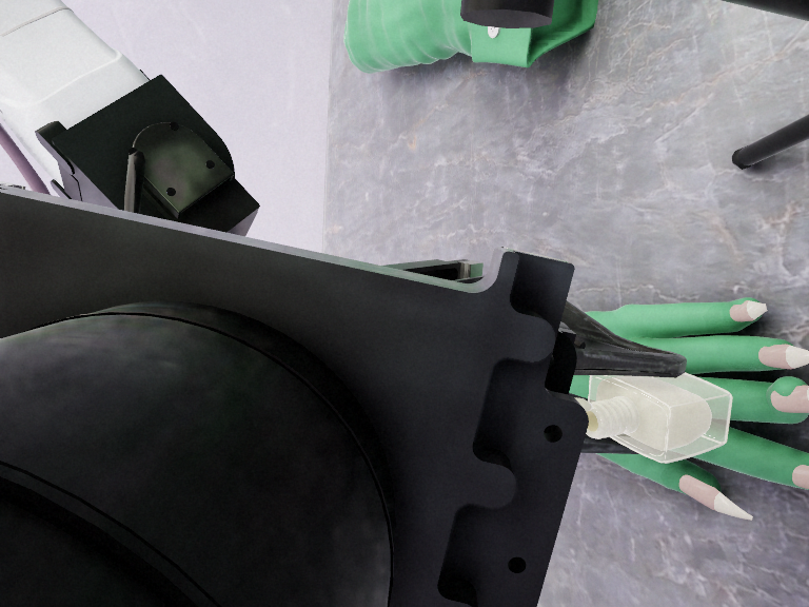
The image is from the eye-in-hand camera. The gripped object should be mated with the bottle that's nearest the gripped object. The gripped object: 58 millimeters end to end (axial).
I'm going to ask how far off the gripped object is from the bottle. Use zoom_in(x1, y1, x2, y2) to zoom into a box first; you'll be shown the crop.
zoom_in(560, 360, 670, 470)
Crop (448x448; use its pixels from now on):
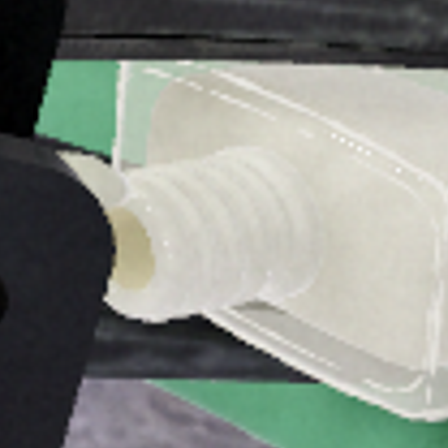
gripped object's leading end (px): (122, 188)
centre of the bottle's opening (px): (121, 248)
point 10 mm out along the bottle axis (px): (18, 265)
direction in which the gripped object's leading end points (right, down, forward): [0.93, 0.17, 0.32]
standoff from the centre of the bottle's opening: 3 mm
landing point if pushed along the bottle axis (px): (156, 182)
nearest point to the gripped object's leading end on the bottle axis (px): (87, 254)
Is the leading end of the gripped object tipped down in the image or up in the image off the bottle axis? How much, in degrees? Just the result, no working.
down, 13 deg
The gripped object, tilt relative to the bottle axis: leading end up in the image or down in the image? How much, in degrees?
down, 13 deg
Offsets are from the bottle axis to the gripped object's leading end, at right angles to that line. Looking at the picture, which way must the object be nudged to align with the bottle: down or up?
Down
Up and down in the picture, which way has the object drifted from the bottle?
Up
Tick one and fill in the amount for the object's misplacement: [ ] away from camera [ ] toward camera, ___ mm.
Toward camera, 6 mm
